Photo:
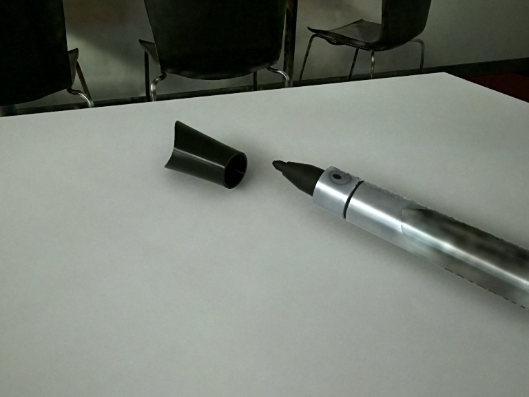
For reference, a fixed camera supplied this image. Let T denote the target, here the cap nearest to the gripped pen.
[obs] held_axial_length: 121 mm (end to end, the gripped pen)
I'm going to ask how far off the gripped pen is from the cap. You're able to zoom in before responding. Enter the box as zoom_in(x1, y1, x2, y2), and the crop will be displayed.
zoom_in(200, 80, 340, 220)
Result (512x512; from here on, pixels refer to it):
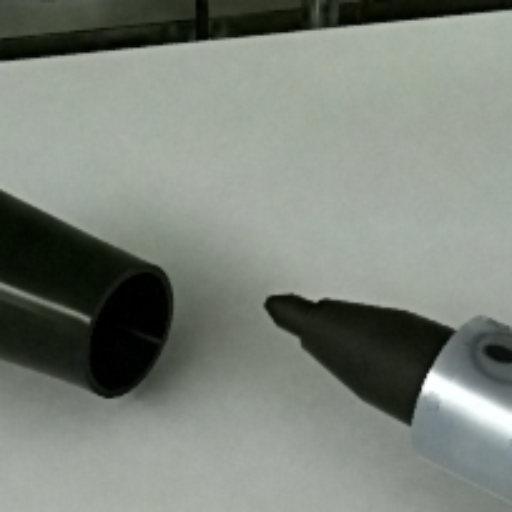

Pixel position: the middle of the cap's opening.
[129, 331]

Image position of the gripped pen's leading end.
[266, 301]

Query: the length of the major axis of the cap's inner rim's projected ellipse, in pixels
124

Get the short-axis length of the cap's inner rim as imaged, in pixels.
68

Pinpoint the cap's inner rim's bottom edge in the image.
[106, 389]

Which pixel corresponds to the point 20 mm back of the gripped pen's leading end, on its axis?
[421, 373]

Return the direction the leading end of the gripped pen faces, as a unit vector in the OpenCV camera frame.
[-0.78, -0.41, 0.47]

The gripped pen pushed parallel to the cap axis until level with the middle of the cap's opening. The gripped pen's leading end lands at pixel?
[182, 268]

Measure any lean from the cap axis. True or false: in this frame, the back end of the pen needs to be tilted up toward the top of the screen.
True

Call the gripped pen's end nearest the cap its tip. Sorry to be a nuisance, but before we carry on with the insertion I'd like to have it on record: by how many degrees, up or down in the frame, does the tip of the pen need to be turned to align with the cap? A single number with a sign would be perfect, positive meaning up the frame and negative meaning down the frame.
-3°

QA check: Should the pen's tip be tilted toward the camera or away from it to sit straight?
The tip should be tilted 2° toward the camera.

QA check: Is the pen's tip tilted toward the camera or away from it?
The tip is tilted 2° away from the camera.

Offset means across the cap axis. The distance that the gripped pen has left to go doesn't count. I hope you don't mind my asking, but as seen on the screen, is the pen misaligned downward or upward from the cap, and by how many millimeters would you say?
Upward, 9 mm

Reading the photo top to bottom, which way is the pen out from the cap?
Toward the top

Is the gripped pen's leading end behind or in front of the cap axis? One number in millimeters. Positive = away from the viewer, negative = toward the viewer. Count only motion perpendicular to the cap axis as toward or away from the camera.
5
